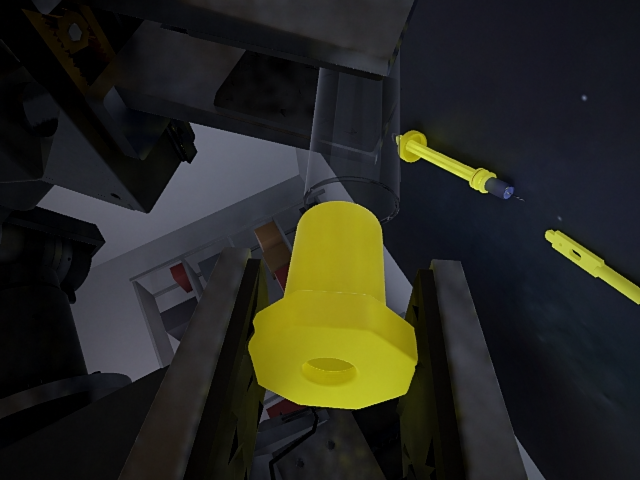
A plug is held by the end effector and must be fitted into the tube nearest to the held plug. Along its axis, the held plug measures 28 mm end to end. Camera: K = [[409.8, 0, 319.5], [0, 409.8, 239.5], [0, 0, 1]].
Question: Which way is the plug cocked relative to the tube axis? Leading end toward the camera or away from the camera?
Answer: away
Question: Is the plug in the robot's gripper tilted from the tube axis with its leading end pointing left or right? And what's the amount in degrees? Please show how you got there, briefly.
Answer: Leading end at [339, 232]
20 mm back along its center line: [332, 321]
If it were straight, that would be at [331, 338]
The difference has a component of 1.1 px right
At about 6.22 px/mm, that's 1.1 / 6.22 = 0.2 mm
Its tail end leans asin(0.2 / 20) = 1° that way, so its leading end points left
=> 1° left
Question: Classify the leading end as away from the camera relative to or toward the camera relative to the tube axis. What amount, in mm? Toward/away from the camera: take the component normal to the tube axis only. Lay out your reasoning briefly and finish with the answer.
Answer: Leading end at [339, 232], tube at [351, 206]
Gap along the axis ≈ 5.8 mm
Pushed straight in, it lands at [341, 206]
Its miss has a component of 0.2 px toward the camera
Scale that way ≈ 2.63 px/mm
Offset = 0.2 / 2.63 = 0.1 mm
=> 0.1 mm toward
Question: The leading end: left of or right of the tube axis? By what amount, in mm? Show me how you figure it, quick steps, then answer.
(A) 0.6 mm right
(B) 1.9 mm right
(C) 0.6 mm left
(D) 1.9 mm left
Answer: Leading end at [339, 232], tube at [351, 206]
Gap along the axis ≈ 5.8 mm
Pushed straight in, it lands at [341, 206]
Its miss has a component of 9.7 px left
Scale that way ≈ 5.14 px/mm
Offset = 9.7 / 5.14 = 1.9 mm
=> D
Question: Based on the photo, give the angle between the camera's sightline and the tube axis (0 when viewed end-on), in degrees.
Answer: 59
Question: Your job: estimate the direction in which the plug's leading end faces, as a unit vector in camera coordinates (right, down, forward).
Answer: [0.08, -0.70, 0.71]
